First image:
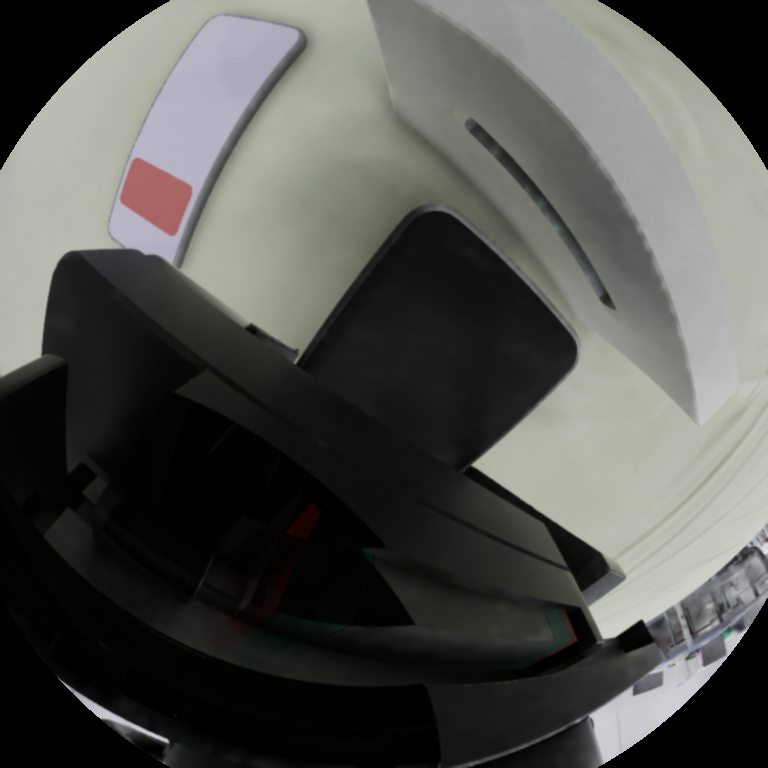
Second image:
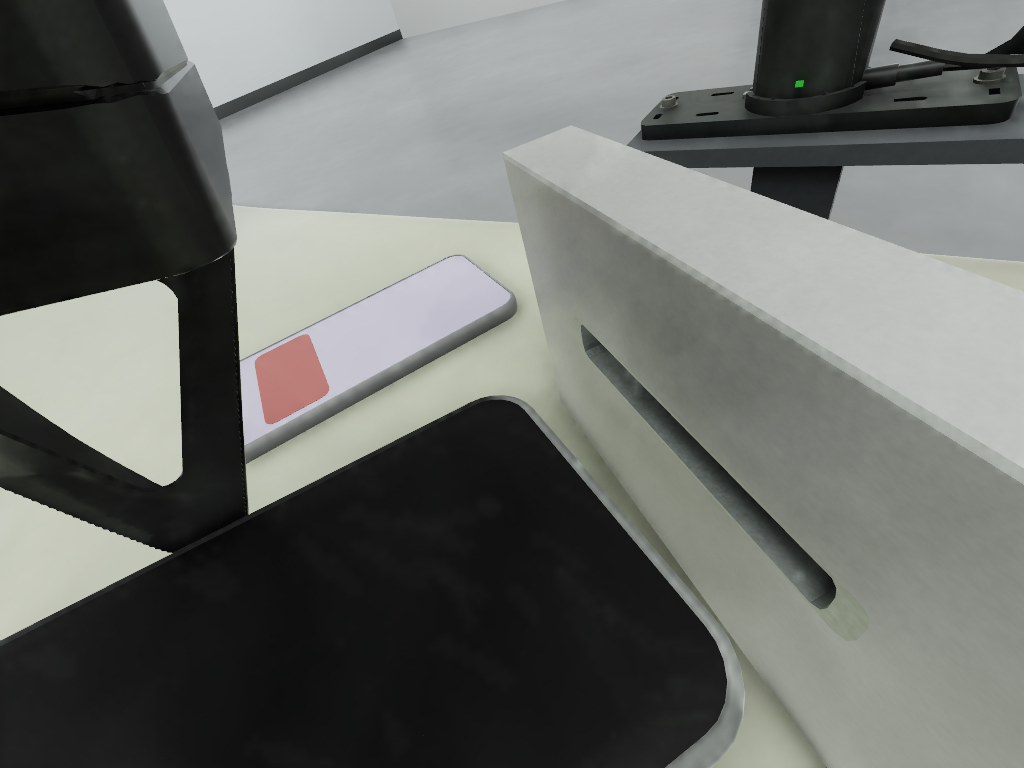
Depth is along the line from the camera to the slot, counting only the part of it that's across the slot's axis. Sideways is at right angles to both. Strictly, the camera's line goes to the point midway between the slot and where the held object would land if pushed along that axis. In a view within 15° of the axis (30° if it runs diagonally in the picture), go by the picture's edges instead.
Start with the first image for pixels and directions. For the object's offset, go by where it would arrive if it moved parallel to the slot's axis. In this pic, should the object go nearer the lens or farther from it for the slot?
Nearer

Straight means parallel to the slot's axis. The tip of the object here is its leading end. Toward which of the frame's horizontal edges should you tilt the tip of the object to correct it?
Toward the bottom edge

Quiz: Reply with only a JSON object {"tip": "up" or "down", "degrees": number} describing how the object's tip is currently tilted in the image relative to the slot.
{"tip": "up", "degrees": 7}

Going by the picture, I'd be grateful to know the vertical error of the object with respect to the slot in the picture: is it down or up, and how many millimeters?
Down, 7.2 mm

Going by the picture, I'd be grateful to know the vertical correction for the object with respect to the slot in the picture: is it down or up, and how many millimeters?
Up, 7.2 mm

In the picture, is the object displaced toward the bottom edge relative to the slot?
Yes
